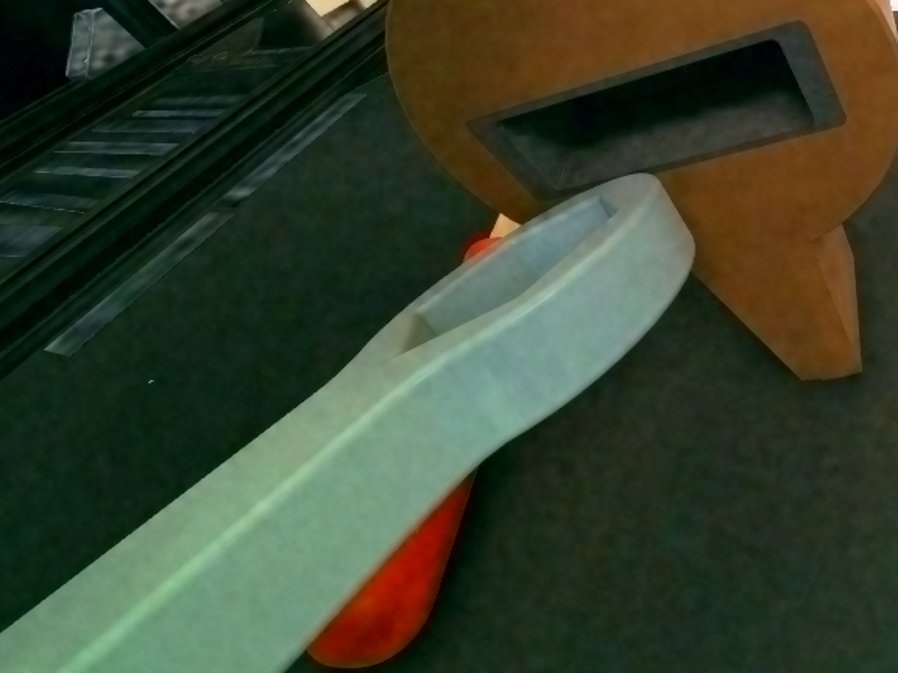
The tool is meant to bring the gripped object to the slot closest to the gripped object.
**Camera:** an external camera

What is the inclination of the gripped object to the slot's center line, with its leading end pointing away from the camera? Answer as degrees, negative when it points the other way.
3
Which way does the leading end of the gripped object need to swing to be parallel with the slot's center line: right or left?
Left
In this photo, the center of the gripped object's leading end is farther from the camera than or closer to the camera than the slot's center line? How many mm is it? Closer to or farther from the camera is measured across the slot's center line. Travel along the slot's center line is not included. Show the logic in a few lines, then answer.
Leading end at (638, 205), slot at (653, 123)
Gap along the axis ≈ 3.1 mm
Pushed straight in, it lands at (642, 189)
Its miss has a component of 66.8 px farther from the camera
Scale that way ≈ 4.74 px/mm
Offset = 66.8 / 4.74 = 14.1 mm
So: 14.1 mm farther
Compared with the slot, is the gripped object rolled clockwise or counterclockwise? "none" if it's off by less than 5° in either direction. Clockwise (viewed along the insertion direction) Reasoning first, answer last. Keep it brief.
Across its leading end, its midline runs from (620, 175) to (655, 234)
Matched to the slot, that would run from (625, 174) to (650, 234)
So it's rolled about 13° counterclockwise
So: Counterclockwise
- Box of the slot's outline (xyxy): [492, 37, 816, 191]
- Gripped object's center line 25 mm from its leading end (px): (495, 332)
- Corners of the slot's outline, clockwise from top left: (492, 122), (776, 37), (816, 123), (556, 191)
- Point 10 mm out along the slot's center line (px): (636, 178)
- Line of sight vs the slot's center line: 45°
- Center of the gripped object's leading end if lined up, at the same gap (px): (648, 138)
